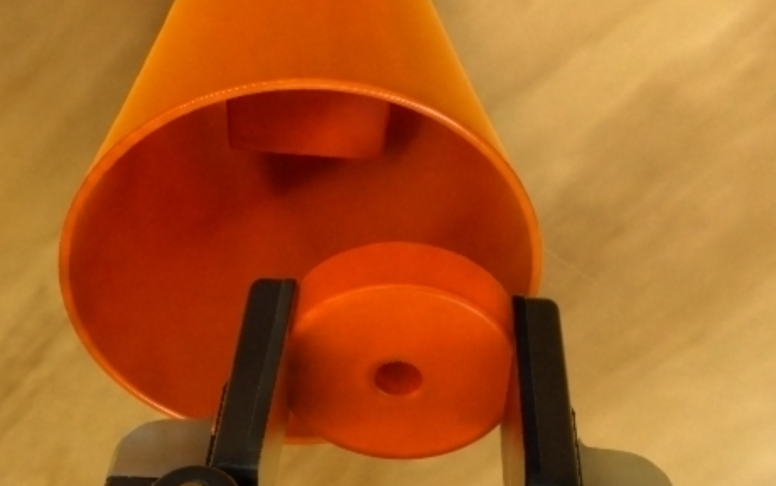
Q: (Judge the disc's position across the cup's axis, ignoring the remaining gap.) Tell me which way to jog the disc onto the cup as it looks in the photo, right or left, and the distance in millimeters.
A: Left, 15 millimeters
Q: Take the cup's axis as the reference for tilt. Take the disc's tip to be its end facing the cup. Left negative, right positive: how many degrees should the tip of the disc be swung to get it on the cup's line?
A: -6°
